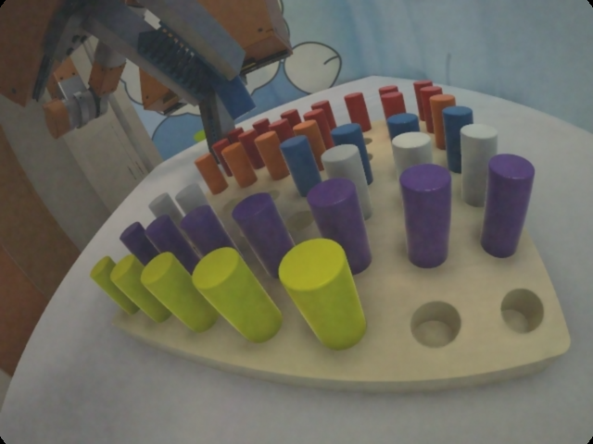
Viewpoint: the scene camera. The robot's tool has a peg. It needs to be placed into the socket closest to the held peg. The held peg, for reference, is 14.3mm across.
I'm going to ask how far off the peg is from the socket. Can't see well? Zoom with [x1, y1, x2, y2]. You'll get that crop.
[160, 0, 380, 220]
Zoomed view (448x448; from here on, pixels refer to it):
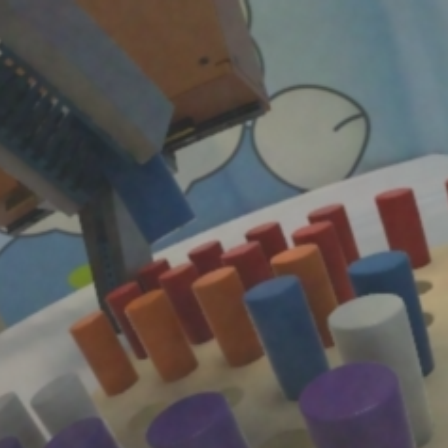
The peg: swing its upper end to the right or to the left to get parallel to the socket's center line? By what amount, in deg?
right, 6 deg
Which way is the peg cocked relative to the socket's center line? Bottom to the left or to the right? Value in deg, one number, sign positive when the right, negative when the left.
6
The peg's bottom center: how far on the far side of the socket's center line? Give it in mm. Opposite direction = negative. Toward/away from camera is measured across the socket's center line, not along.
1.7
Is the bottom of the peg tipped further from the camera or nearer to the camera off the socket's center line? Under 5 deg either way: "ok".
nearer
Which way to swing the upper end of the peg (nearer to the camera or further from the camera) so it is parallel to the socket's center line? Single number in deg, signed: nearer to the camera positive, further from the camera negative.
8
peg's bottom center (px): (173, 231)
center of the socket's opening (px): (220, 401)
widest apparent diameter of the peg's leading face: 57 px
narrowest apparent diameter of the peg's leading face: 2 px
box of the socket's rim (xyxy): [198, 386, 243, 416]
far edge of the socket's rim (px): (217, 391)
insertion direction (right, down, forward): [0.34, 0.76, 0.55]
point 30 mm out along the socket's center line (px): (175, 308)
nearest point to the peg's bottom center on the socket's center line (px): (145, 245)
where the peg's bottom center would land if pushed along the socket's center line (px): (244, 387)
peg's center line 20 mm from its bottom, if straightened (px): (141, 162)
